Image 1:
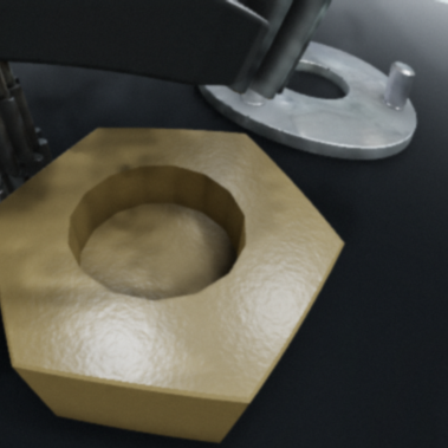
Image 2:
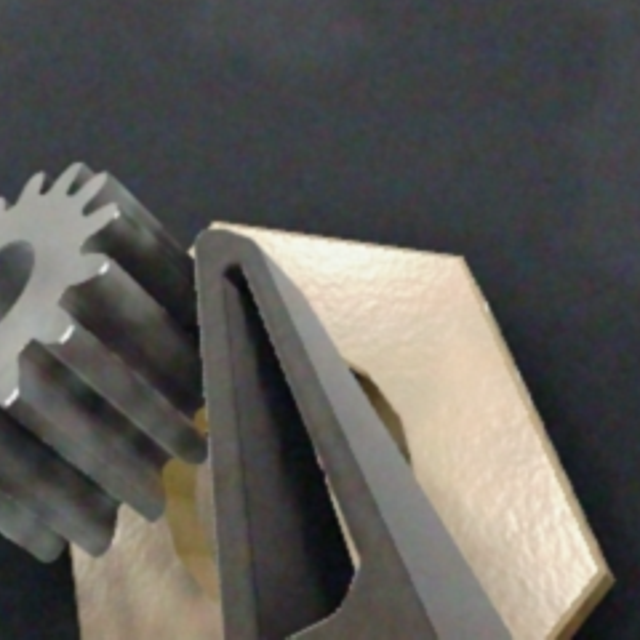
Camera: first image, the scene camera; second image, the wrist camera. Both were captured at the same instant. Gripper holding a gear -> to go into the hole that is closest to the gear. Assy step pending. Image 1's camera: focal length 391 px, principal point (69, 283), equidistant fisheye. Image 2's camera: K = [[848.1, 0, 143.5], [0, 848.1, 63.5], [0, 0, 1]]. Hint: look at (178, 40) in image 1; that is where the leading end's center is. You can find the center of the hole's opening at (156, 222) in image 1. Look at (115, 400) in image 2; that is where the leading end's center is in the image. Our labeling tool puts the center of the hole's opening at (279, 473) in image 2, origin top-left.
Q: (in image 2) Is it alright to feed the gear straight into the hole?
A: No. Tilt the gear's rear end 14 degrees toward the bottom of the picture and 22 degrees toward the viewer, pivoting on its leading end. Shift the gear 0.9 mm toward the bottom of the picture and 9.4 mm toward the viewer. Then slide it straight in.
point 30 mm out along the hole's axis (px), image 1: (148, 117)
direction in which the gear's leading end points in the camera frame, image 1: [-0.23, 0.59, 0.77]
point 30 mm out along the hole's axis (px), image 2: (210, 446)
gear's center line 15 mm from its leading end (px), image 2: (42, 338)
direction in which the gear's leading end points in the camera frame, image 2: [0.61, 0.69, 0.39]
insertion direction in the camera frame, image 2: [0.45, 0.49, 0.75]
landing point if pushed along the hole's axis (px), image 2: (232, 448)
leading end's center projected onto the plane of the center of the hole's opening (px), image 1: (183, 203)
